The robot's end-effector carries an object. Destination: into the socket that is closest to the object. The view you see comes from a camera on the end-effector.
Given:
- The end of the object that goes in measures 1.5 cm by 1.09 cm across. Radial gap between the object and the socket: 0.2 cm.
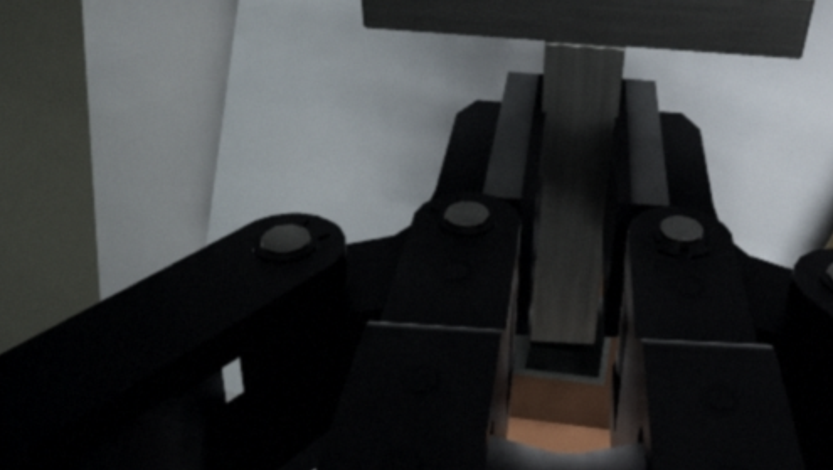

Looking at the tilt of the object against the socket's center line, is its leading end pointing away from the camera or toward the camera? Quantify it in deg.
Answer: Away, 4 deg
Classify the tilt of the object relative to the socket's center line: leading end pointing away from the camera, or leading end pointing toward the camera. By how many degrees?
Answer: Away, 4 deg
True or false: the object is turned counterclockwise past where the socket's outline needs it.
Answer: True
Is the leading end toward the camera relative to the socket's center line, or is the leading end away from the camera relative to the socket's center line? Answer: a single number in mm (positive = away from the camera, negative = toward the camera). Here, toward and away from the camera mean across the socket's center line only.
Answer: -0.2
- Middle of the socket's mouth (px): [563, 333]
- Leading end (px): [564, 311]
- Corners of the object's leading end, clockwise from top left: [536, 279], [595, 282], [594, 345], [530, 342]
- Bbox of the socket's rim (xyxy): [513, 293, 609, 377]
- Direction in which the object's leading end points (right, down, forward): [-0.09, 0.80, 0.59]
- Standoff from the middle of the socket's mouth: 5.6 mm
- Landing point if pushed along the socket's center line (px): [562, 334]
